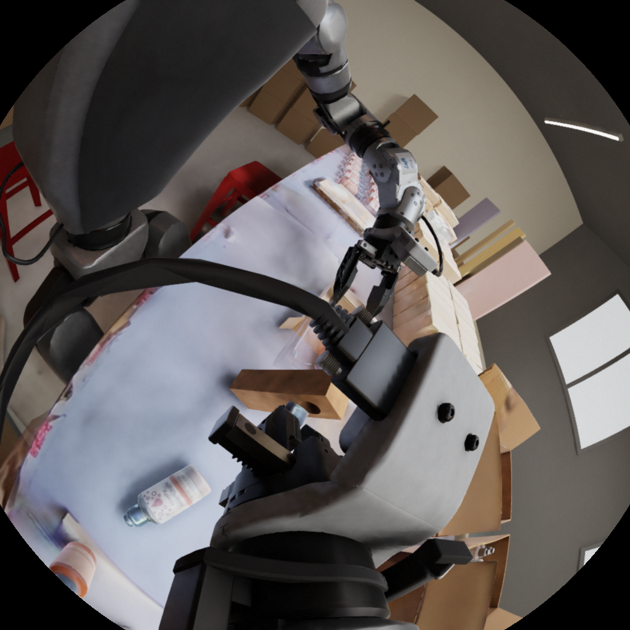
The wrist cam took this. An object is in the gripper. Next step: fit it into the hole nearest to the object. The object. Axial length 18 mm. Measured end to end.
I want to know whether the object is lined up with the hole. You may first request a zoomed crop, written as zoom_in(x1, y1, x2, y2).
zoom_in(270, 340, 370, 440)
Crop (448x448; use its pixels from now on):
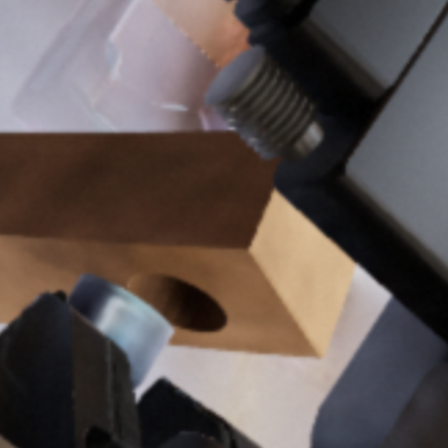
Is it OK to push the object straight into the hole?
No. Swing the object's rear end 6.2° right and 13.3° closer to the camera, pivoting on its leading end. Move the object 0.75 cm right and 0.65 cm farther from the camera. Then guide it straight in.
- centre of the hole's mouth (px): (177, 303)
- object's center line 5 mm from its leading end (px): (111, 329)
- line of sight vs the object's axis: 78.2°
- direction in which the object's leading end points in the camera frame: [0.49, -0.70, 0.52]
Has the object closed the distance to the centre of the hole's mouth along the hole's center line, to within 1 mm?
no
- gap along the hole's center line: 0.70 cm
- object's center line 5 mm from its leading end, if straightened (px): (115, 328)
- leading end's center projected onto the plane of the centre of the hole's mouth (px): (143, 269)
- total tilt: 14.6°
